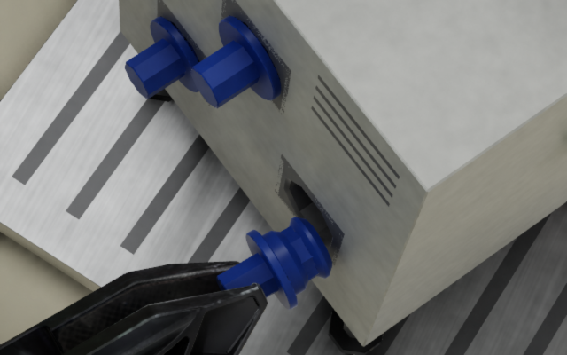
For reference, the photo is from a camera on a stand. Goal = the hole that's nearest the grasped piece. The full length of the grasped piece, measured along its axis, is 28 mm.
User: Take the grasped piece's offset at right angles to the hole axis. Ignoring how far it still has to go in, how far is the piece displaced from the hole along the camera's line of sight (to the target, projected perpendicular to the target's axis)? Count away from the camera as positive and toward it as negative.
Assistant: -3 mm
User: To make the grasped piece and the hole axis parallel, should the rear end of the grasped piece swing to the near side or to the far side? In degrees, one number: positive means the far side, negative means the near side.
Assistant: -5
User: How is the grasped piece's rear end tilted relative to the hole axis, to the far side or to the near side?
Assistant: far side
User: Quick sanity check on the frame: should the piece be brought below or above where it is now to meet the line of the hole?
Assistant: Above
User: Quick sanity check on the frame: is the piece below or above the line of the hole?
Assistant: Below
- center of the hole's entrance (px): (308, 212)
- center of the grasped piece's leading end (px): (318, 242)
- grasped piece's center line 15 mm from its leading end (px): (269, 271)
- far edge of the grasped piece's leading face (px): (313, 245)
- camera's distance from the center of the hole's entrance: 47.7 cm
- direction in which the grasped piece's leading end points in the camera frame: [0.86, -0.49, 0.17]
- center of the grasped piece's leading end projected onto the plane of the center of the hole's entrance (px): (328, 235)
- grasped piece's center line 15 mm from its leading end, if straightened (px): (272, 274)
